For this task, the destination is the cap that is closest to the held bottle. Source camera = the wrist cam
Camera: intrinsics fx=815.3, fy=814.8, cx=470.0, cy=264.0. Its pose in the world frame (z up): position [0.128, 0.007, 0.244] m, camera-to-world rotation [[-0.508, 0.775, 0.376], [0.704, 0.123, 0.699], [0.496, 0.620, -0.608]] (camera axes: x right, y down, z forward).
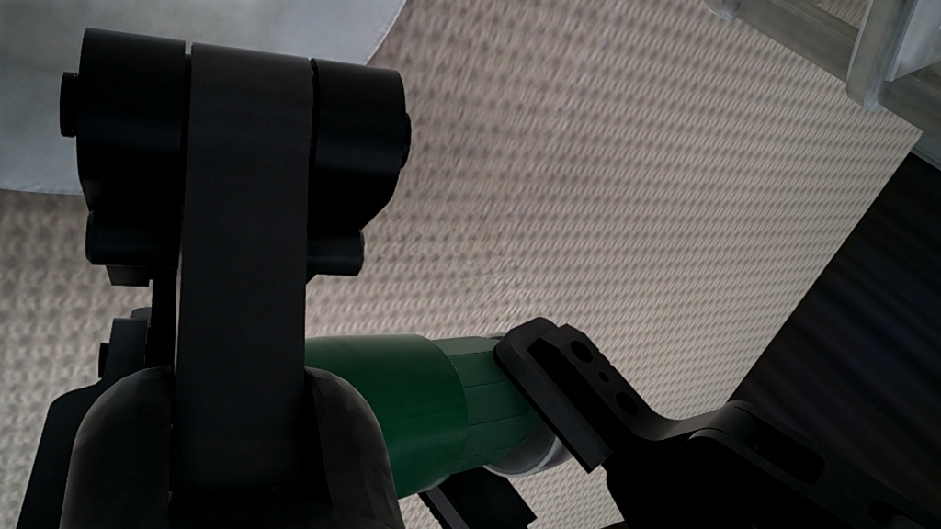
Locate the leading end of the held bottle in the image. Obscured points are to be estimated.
(497, 395)

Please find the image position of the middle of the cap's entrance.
(503, 405)

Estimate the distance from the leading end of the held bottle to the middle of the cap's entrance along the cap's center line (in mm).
2 mm

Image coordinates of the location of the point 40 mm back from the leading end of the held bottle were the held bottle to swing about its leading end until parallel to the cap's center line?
(383, 416)

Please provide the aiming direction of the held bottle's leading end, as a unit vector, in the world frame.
[-0.06, 0.99, -0.12]

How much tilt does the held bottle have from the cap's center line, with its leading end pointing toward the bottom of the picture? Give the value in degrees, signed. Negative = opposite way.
0

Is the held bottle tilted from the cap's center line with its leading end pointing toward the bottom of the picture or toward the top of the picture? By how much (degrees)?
0 degrees

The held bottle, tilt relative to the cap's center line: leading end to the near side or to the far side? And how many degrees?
0 degrees

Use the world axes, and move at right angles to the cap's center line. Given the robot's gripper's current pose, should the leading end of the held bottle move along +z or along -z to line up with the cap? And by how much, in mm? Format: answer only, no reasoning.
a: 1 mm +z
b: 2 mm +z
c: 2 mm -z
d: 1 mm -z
b

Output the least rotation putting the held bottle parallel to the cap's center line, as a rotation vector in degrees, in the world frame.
[0, 0, 0]

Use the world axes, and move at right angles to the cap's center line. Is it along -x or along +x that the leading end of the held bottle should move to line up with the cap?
+x

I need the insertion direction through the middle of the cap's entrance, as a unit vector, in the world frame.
[-0.07, 0.99, -0.12]
